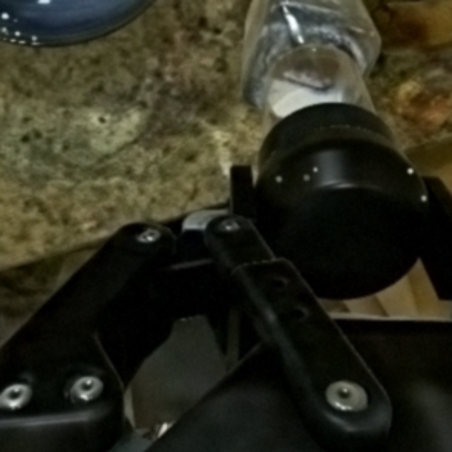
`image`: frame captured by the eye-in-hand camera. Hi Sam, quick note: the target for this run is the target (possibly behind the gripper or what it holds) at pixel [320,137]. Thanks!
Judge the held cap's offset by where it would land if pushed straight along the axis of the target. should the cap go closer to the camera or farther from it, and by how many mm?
farther from the camera, 3.0 mm
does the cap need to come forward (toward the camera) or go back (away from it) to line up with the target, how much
back, 3.0 mm
